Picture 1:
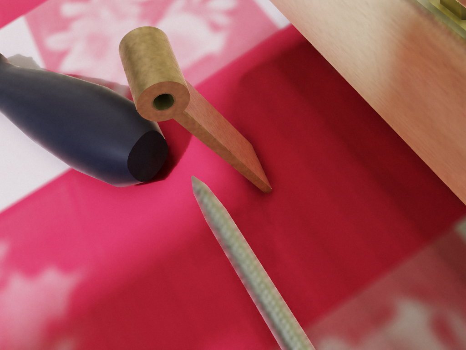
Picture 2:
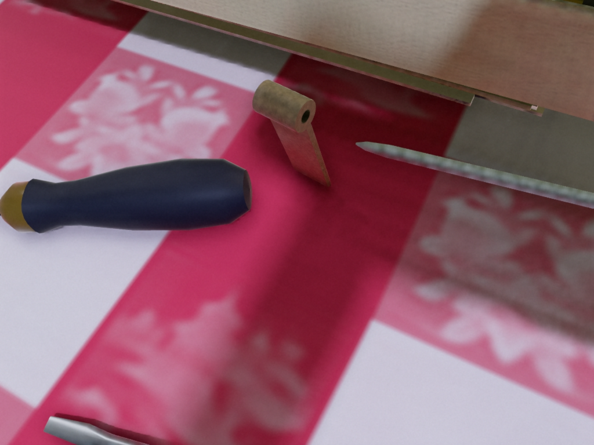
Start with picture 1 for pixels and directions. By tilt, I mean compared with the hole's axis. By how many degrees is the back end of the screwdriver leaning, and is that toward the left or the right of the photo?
9°, toward the right.

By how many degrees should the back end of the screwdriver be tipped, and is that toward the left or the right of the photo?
9°, toward the left.

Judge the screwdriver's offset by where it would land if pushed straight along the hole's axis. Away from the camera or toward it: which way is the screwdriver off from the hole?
away

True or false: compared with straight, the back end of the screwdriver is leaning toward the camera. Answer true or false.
true
